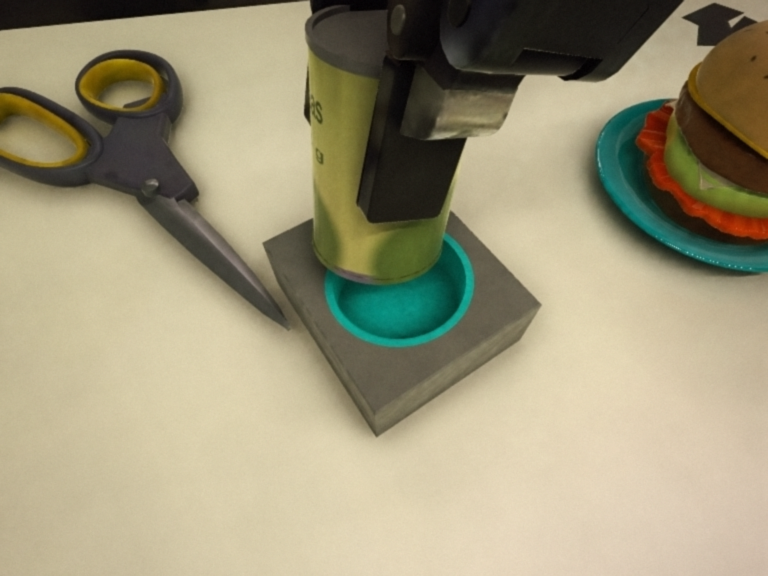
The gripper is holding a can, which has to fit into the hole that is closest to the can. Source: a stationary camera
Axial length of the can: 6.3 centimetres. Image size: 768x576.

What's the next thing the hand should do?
Swing the can's back end 5 deg to the left and 13 deg toward the viewer, pivoting on its leading end. Shift the can 7.1 mm to the right and 12.0 mm toward the viewer. Then slide it straight in.
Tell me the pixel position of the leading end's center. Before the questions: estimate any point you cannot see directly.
(378, 238)
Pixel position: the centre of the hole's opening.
(399, 278)
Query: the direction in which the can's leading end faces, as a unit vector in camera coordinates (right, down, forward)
[-0.08, 0.68, 0.73]
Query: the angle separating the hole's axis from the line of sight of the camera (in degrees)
32
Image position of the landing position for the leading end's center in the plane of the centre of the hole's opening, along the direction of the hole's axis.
(378, 247)
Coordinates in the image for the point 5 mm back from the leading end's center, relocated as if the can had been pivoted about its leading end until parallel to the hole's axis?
(377, 229)
